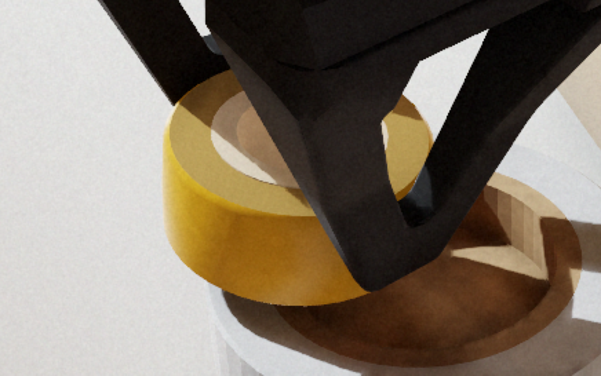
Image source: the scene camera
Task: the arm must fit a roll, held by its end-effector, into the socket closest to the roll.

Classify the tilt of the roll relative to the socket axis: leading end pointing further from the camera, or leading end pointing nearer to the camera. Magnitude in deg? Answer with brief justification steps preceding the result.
Leading end at (294, 222)
10 mm back along its center line: (297, 174)
If it were straight, that would be at (289, 173)
The difference has a component of 1.1 px nearer to the camera
At about 3.7 px/mm, that's 1.1 / 3.7 = 0.3 mm
Its back end leans asin(0.3 / 10) = 2° that way, so its leading end points further from the camera
Answer: further, 2°
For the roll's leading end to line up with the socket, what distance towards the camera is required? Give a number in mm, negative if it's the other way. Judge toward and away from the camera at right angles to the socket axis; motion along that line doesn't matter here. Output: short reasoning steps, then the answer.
Leading end at (294, 222), socket at (421, 256)
Gap along the axis ≈ 5.1 mm
Pushed straight in, it lands at (296, 245)
Its miss has a component of 19.7 px further from the camera
Scale that way ≈ 3.86 px/mm
Offset = 19.7 / 3.86 = 5.1 mm
Answer: 5.1
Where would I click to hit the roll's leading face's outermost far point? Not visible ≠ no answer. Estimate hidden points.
(292, 142)
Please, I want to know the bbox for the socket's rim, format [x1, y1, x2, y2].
[287, 175, 557, 349]
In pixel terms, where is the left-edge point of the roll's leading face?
(162, 219)
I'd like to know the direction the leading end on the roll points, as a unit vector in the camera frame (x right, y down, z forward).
[-0.06, 0.81, 0.58]
